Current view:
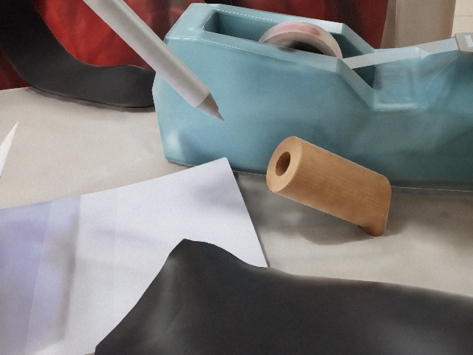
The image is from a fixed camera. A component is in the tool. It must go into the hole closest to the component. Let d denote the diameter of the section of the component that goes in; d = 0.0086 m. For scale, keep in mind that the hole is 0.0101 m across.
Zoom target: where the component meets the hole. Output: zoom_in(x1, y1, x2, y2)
zoom_in(100, 30, 340, 270)
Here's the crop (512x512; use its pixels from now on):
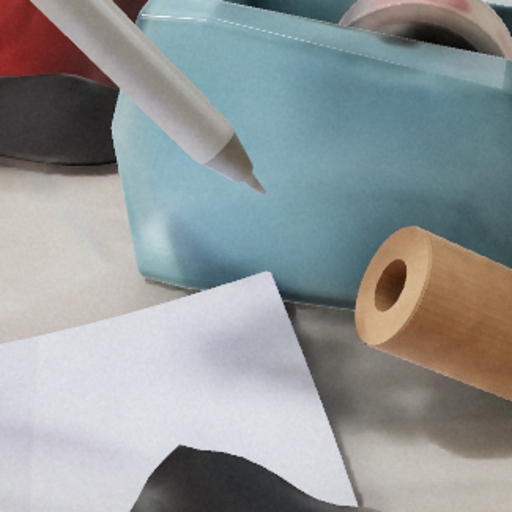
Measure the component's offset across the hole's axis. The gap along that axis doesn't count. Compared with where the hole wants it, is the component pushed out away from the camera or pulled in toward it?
Pulled in
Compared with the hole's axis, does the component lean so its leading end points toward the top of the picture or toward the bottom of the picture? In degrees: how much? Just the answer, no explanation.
21° down
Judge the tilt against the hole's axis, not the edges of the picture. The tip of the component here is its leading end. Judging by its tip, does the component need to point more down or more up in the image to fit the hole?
up
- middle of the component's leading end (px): (264, 193)
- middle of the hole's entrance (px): (390, 285)
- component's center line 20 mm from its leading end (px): (177, 106)
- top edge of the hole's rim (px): (401, 259)
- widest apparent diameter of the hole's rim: 57 px
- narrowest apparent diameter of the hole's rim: 26 px
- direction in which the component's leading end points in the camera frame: [0.68, 0.64, 0.36]
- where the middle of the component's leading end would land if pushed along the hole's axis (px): (416, 259)
